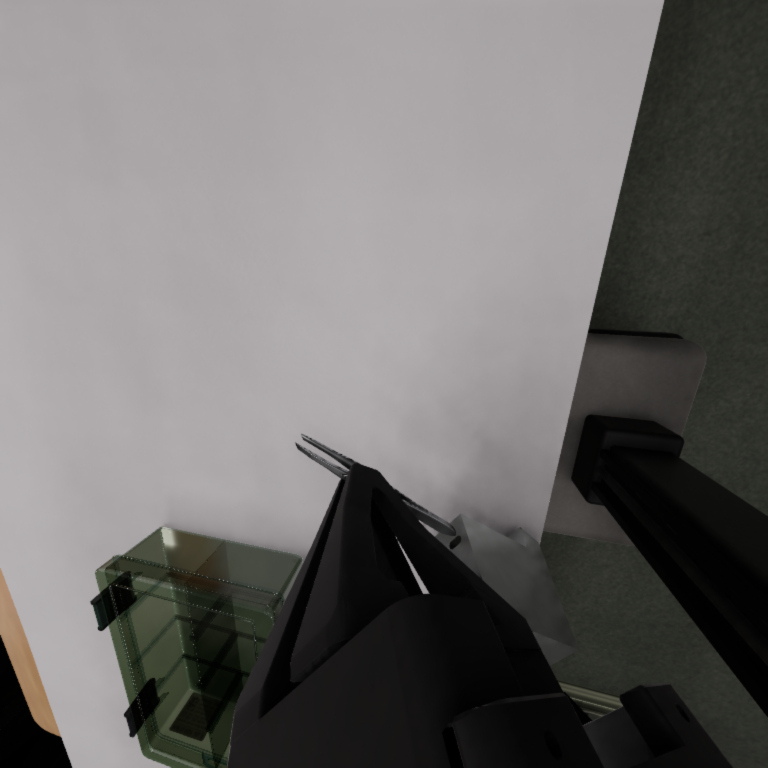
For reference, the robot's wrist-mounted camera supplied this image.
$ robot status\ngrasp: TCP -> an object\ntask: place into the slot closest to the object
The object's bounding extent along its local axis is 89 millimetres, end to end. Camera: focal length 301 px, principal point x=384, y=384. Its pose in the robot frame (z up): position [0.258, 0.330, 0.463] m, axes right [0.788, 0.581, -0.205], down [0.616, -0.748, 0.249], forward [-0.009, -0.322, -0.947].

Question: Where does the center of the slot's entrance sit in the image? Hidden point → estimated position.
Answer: x=455, y=542
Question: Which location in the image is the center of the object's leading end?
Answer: x=455, y=534
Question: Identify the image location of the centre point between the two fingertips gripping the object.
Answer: x=359, y=474
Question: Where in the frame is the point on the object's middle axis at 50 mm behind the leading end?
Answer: x=370, y=483
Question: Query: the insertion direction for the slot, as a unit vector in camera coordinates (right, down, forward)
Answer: [0.81, 0.51, 0.29]
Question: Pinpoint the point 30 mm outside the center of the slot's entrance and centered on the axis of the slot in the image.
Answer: x=406, y=519
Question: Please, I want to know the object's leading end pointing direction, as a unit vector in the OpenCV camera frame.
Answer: [0.82, 0.55, 0.16]
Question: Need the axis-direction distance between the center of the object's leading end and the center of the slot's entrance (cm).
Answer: 0.1 cm
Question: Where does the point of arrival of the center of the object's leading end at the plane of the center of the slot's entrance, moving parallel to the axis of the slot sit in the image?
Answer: x=456, y=534
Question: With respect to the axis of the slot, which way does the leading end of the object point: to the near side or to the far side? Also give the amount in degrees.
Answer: near side, 6°
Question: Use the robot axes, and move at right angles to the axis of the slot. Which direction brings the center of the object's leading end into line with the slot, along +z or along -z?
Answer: +z
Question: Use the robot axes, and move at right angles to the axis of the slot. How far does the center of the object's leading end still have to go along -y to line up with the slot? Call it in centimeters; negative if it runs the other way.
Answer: 0.2
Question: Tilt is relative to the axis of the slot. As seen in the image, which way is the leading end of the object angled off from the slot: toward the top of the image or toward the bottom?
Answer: bottom
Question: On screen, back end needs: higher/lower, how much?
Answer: Lower, 4°
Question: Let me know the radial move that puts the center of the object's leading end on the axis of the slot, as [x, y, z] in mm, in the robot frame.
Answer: [0.8, -2.2, 2.5]
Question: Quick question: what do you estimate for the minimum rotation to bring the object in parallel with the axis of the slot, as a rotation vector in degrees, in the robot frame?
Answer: [0, 8, -1]
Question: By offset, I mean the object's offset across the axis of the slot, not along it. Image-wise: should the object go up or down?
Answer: Down
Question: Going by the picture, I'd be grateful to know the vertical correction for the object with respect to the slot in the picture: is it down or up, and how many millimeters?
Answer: Down, 3 mm
